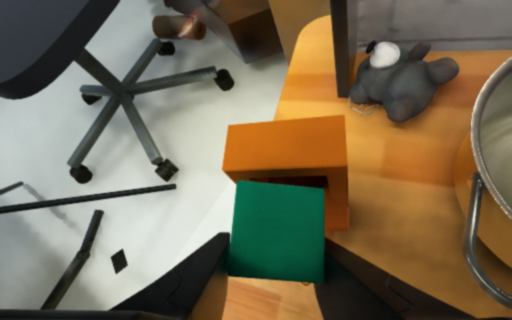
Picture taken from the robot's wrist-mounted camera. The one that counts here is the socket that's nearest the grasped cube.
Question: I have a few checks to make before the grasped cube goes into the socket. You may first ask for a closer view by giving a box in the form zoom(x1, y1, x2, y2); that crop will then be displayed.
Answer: zoom(130, 50, 400, 320)
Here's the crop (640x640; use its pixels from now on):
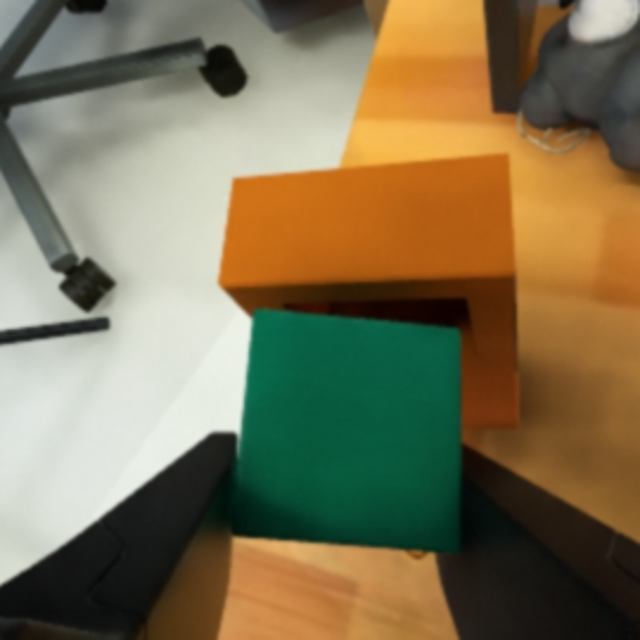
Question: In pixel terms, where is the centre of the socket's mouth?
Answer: x=386, y=332
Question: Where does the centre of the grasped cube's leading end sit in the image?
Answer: x=343, y=340
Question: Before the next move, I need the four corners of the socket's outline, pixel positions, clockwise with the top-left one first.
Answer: x=280, y=303, x=466, y=297, x=477, y=356, x=325, y=358
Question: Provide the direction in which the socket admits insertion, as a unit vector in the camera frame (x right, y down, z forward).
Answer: [0.08, -0.90, 0.42]
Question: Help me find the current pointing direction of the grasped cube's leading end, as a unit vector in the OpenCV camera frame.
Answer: [0.08, -0.94, 0.33]
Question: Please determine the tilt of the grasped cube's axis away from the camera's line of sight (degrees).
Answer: 77°
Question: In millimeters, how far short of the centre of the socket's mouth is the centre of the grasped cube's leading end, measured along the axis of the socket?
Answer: 7.3 mm
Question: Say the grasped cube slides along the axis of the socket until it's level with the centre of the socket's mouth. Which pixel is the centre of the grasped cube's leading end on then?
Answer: x=345, y=297
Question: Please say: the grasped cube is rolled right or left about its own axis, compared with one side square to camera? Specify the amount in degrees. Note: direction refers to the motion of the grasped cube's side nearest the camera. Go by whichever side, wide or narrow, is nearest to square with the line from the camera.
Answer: right, 8°
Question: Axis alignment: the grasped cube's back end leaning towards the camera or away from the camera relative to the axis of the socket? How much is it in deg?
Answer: away, 5°
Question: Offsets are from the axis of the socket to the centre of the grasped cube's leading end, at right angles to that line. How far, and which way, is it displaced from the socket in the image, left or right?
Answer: 7.2 mm left
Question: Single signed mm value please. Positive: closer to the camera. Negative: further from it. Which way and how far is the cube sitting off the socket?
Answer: 15.9
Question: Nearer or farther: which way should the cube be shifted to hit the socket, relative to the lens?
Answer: Farther
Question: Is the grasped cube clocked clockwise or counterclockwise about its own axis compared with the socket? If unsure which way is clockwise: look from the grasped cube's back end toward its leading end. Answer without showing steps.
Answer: clockwise
